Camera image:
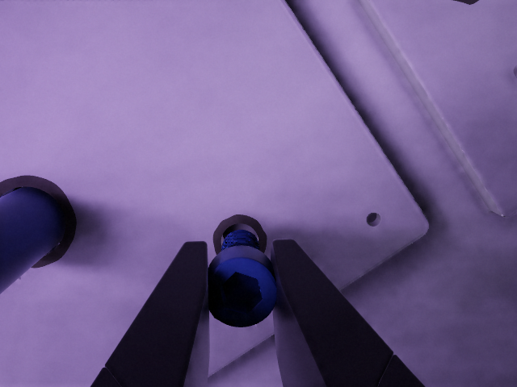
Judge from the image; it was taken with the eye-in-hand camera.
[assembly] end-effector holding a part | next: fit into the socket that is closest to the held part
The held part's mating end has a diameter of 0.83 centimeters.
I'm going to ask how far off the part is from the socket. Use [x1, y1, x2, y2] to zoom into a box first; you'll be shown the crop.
[170, 200, 300, 330]
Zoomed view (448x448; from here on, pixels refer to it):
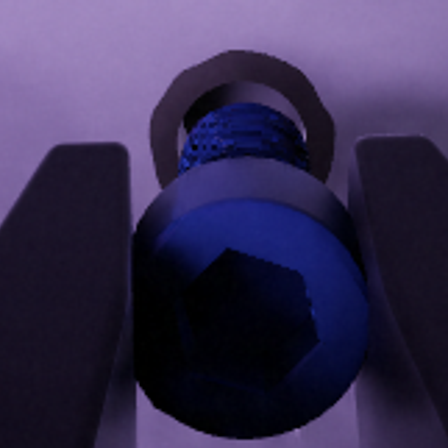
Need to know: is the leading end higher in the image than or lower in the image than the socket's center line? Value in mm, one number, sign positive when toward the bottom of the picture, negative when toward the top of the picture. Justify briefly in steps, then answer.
Leading end at (245, 161), socket at (241, 143)
Gap along the axis ≈ 10.4 mm
Pushed straight in, it lands at (244, 120)
Its miss has a component of 23.5 px toward the top of the picture
Scale that way ≈ 14.21 px/mm
Offset = 23.5 / 14.21 = 1.7 mm
=> -1.7
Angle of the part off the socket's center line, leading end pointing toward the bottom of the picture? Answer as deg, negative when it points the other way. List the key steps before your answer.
Leading end at (245, 161)
20 mm back along its center line: (245, 259)
If it were straight, that would be at (246, 263)
The difference has a component of 4.3 px toward the top of the picture
At about 17.93 px/mm, that's 4.3 / 17.93 = 0.2 mm
Its rear end leans asin(0.2 / 20) = 1° that way, so its leading end points toward the bottom of the picture
=> 1
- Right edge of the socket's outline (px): (306, 143)
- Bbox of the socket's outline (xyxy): [178, 81, 306, 205]
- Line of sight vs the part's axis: 15°
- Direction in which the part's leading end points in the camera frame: [-0.03, -0.17, 0.98]
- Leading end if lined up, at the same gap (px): (242, 187)
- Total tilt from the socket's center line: 1°
